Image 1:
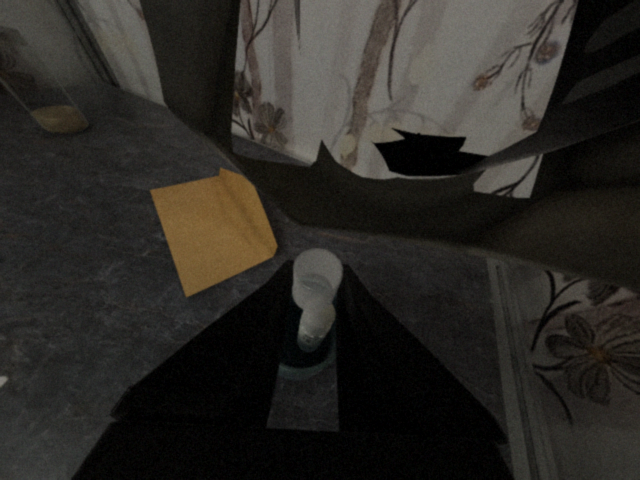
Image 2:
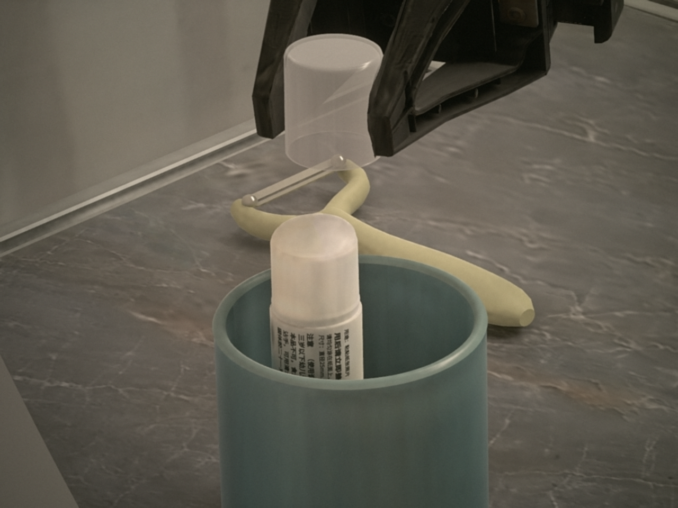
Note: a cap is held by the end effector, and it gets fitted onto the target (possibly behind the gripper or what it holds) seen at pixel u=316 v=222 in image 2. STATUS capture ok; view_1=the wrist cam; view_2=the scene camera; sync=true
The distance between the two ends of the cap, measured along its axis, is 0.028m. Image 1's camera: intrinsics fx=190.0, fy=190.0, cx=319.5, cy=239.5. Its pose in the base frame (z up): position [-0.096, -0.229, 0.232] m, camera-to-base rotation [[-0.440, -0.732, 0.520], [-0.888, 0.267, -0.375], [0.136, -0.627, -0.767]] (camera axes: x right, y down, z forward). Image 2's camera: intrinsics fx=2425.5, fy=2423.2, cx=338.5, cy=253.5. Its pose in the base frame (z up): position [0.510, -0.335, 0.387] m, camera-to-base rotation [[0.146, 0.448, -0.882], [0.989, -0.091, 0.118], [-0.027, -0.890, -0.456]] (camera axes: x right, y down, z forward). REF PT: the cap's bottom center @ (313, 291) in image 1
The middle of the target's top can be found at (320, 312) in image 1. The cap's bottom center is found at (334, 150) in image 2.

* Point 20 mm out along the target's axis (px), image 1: (324, 301)
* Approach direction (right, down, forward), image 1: [-0.14, 0.63, 0.77]
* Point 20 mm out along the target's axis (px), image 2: (313, 154)
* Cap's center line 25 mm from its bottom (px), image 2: (333, 61)
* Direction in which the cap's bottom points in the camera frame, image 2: [0.01, 0.89, 0.45]
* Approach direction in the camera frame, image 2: [0.03, 0.89, 0.46]
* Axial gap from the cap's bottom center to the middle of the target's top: 24.1 mm
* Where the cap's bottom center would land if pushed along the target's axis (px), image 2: (337, 233)
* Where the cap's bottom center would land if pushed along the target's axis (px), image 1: (309, 305)
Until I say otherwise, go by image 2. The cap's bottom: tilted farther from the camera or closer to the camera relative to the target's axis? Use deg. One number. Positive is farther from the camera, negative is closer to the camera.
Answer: -0.3
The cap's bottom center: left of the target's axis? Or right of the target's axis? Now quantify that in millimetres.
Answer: Right, 5.5 mm
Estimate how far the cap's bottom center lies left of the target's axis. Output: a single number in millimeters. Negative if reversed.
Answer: -5.5
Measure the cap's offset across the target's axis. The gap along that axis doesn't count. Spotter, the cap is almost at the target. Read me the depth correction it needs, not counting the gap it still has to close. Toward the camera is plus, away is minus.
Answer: -6.6 mm
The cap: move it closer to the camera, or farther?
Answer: Farther
